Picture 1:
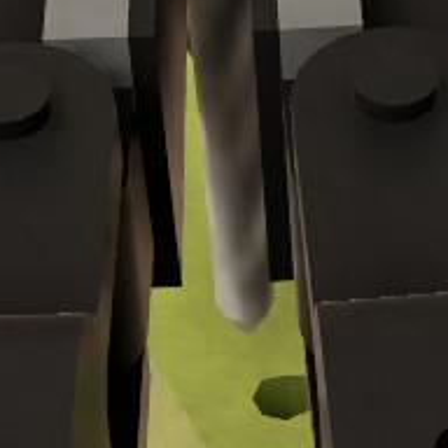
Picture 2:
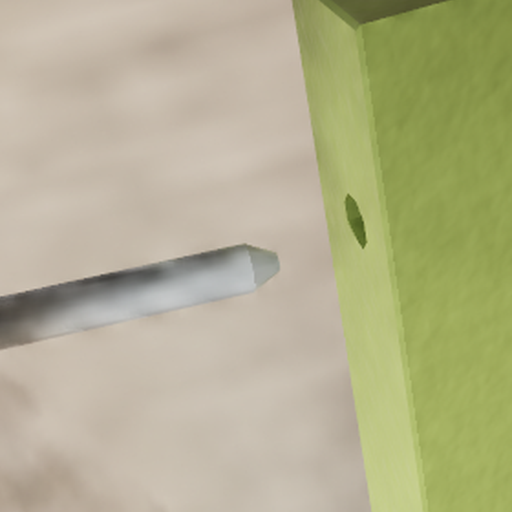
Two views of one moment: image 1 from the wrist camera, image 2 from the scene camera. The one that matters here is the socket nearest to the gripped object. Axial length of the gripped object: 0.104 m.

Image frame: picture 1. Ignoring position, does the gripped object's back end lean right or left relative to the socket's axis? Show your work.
Leading end at (247, 325)
30 mm back along its center line: (227, 63)
If it were straight, that would be at (194, 66)
The difference has a component of 32.4 px right
At about 12.56 px/mm, that's 32.4 / 12.56 = 2.6 mm
Its back end leans asin(2.6 / 30) = 5° that way, so its leading end points left
Answer: Right
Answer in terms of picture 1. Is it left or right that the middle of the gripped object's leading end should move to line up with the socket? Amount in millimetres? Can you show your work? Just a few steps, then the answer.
Leading end at (247, 325), socket at (285, 395)
Gap along the axis ≈ 9.5 mm
Pushed straight in, it lands at (262, 397)
Its miss has a component of 23.3 px left
Scale that way ≈ 10.9 px/mm
Offset = 23.3 / 10.9 = 2.1 mm
Answer: Right, 2.1 mm
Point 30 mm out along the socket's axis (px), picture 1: (238, 152)
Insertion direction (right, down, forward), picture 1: [0.08, 0.71, 0.70]
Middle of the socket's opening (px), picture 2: (355, 221)
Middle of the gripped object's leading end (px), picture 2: (277, 261)
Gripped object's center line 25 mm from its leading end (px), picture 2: (42, 314)
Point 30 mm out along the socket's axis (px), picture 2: (83, 301)
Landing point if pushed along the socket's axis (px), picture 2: (363, 236)
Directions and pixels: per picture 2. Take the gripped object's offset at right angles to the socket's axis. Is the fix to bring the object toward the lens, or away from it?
Away from the lens, 1.3 mm.
